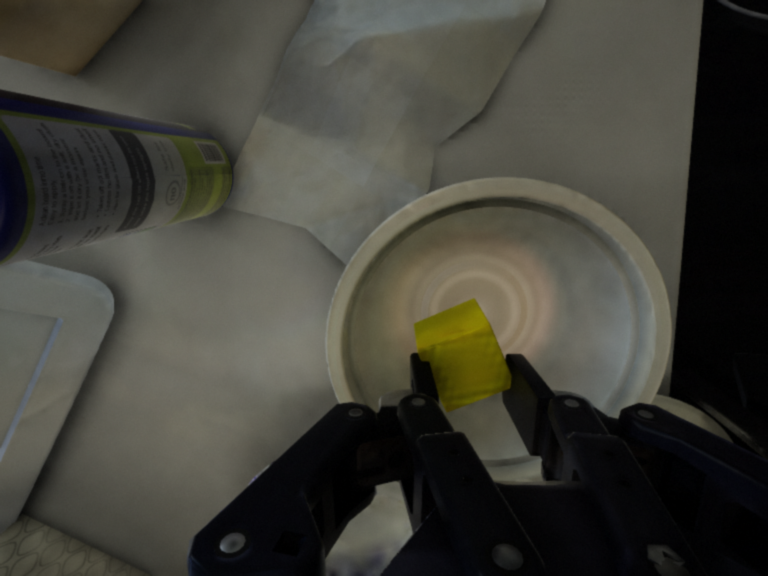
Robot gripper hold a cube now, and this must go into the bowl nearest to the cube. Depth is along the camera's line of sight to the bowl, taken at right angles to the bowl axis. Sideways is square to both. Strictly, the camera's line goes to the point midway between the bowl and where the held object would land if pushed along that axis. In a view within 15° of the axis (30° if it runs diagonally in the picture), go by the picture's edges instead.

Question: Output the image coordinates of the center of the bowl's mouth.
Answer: [494, 352]
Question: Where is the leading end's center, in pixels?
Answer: [455, 338]
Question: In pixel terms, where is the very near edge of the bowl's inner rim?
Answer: [439, 210]
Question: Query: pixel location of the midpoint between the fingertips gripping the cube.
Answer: [464, 375]
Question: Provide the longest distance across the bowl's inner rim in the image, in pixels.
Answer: 310 px
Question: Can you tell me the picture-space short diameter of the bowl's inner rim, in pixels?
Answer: 278 px
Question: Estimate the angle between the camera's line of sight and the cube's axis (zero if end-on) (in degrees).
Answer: 26 degrees
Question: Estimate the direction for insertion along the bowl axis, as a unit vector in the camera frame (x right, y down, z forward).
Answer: [0.05, -0.28, 0.96]
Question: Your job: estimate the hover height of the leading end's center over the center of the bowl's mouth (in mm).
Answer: 2.8 mm
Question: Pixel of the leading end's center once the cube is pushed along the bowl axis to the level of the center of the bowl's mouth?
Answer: [455, 335]
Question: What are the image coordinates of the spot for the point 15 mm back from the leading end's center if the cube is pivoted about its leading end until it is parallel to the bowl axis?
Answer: [460, 352]
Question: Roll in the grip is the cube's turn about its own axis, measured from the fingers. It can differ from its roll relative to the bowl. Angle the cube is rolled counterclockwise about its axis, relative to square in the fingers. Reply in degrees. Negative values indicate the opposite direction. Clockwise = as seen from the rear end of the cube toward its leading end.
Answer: 25
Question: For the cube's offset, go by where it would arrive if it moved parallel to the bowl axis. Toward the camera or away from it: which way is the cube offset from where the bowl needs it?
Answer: Toward
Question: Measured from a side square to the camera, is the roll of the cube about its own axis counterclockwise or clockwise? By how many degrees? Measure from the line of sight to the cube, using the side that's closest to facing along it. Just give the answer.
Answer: Counterclockwise, 4 degrees
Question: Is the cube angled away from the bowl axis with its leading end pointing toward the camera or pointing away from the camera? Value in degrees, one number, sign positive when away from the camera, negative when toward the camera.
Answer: -2
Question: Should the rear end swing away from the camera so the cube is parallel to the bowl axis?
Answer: No
